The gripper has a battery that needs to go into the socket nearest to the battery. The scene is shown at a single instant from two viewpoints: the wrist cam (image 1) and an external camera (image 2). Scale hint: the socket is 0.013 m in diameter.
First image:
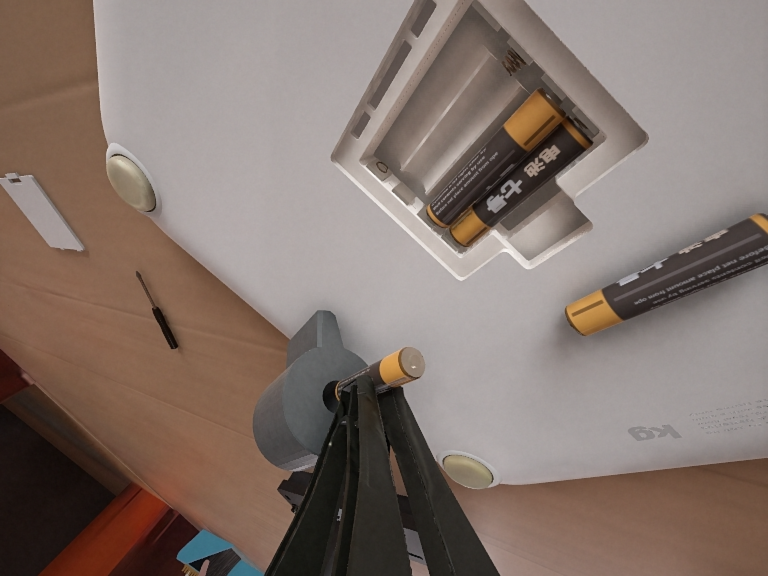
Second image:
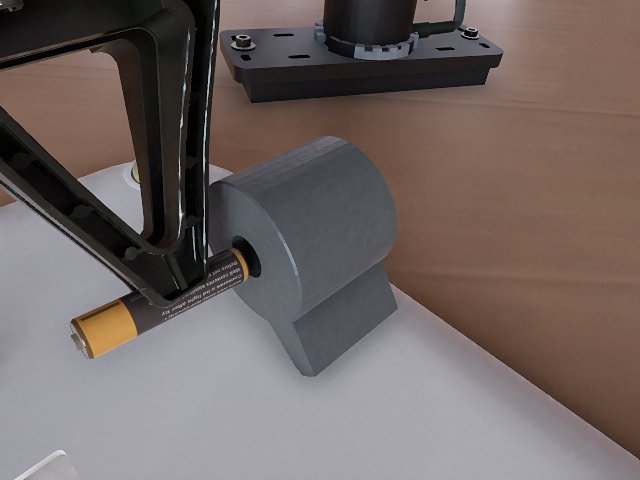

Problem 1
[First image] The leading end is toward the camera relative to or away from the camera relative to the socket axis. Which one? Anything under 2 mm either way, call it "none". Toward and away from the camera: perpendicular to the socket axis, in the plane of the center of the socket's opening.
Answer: away
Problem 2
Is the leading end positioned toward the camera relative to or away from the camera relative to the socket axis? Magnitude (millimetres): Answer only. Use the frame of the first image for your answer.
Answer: away, 3.5 mm
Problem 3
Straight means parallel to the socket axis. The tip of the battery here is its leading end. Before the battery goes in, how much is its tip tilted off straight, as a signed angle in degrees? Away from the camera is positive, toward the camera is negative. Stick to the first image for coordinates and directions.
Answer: +2.7°
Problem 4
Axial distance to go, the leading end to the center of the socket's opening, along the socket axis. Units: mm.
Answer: 1.1 mm
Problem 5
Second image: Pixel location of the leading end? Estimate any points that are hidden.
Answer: (239, 263)
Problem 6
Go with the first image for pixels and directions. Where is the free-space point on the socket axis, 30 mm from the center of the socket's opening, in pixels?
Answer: (379, 372)
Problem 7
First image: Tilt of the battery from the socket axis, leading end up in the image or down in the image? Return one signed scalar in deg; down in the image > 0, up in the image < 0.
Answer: -2.8
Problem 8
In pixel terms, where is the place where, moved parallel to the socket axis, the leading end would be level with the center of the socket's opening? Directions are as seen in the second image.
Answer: (243, 261)
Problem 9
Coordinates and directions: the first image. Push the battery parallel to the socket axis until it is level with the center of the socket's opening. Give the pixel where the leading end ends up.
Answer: (344, 393)
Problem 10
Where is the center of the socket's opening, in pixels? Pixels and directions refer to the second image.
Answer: (246, 256)
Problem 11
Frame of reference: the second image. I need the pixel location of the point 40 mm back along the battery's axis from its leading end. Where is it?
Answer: (95, 332)
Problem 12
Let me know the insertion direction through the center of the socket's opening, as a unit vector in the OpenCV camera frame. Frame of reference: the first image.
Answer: [-0.56, 0.50, 0.65]
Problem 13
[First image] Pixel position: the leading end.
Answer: (345, 392)
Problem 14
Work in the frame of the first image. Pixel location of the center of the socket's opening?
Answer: (337, 396)
